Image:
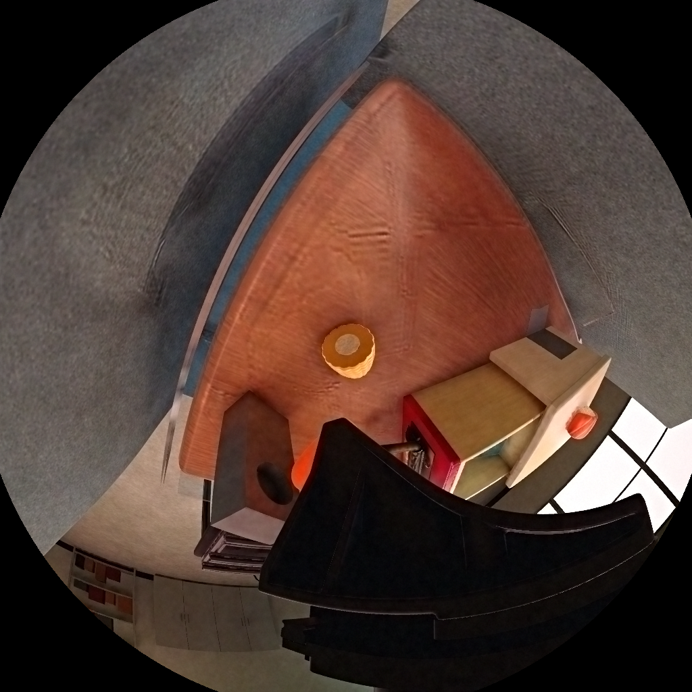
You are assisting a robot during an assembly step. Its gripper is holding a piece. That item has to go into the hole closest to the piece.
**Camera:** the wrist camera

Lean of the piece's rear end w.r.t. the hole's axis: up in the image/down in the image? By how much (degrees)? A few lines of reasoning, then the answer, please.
Leading end at [295, 482]
10 mm back along its center line: [309, 475]
If it were straight, that would be at [308, 474]
The difference has a component of 1.1 px down in the image
At about 1.83 px/mm, that's 1.1 / 1.83 = 0.6 mm
Its rear end leans asin(0.6 / 10) = 3° that way, so its leading end points up in the image
Answer: 3° down
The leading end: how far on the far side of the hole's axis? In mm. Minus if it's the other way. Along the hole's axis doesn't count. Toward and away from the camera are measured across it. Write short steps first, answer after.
Leading end at [295, 482], hole at [275, 482]
Gap along the axis ≈ 11.7 mm
Pushed straight in, it lands at [280, 491]
Its miss has a component of 0.4 px closer to the camera
Scale that way ≈ 0.98 px/mm
Offset = 0.4 / 0.98 = 0.4 mm
Answer: -0.4
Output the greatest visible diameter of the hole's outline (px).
49
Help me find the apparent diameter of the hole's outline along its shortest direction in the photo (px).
28
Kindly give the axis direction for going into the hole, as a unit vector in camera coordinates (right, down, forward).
[-0.78, 0.62, 0.07]
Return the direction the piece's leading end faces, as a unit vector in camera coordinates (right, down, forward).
[-0.81, 0.58, 0.09]
